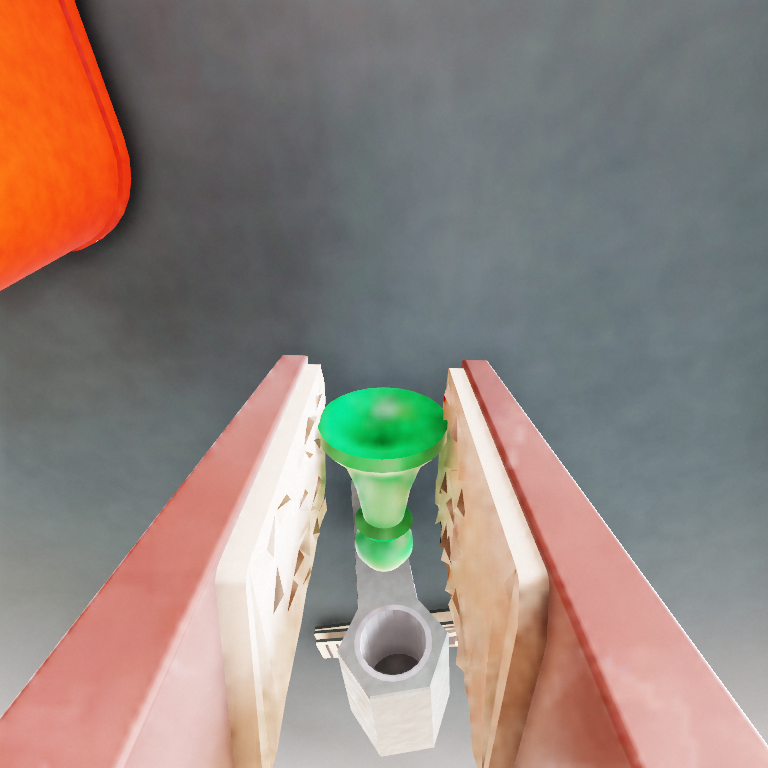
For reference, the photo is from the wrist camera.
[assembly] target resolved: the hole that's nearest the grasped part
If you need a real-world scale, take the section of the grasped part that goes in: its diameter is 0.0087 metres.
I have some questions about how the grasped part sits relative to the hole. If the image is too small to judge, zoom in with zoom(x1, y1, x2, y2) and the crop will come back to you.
zoom(280, 390, 620, 730)
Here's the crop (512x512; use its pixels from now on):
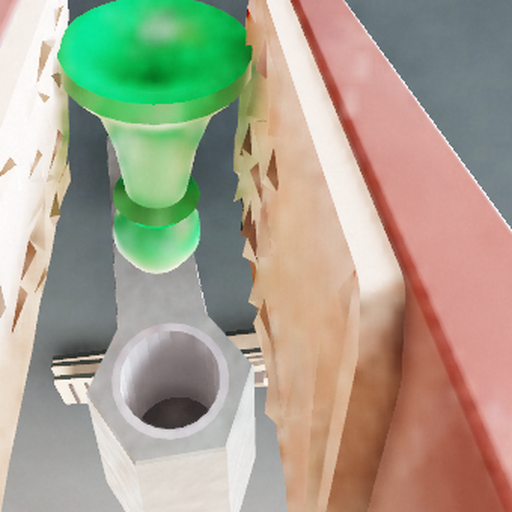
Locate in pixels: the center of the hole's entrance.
[170, 377]
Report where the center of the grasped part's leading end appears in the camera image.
[156, 255]
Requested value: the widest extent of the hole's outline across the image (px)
101
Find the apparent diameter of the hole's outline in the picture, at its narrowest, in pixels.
98
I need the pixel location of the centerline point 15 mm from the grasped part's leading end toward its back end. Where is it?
[155, 144]
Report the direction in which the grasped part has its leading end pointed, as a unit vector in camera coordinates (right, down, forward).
[0.01, 0.87, 0.48]
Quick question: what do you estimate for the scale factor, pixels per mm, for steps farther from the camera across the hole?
8.1
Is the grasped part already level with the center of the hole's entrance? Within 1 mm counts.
No
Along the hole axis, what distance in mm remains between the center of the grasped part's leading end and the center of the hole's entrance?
22.8 mm
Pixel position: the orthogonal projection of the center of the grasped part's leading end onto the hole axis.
[155, 255]
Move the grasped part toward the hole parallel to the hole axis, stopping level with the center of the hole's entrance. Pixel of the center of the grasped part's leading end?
[171, 377]
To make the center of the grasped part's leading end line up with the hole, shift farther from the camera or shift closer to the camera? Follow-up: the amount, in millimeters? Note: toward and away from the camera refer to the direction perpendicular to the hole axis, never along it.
0.0 mm
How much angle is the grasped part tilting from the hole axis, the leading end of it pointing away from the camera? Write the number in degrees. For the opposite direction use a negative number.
-3.3
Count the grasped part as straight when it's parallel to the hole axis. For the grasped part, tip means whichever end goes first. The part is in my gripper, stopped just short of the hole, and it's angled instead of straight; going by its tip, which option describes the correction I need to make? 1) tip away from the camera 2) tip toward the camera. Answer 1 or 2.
1
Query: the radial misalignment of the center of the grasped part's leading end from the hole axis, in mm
0.2
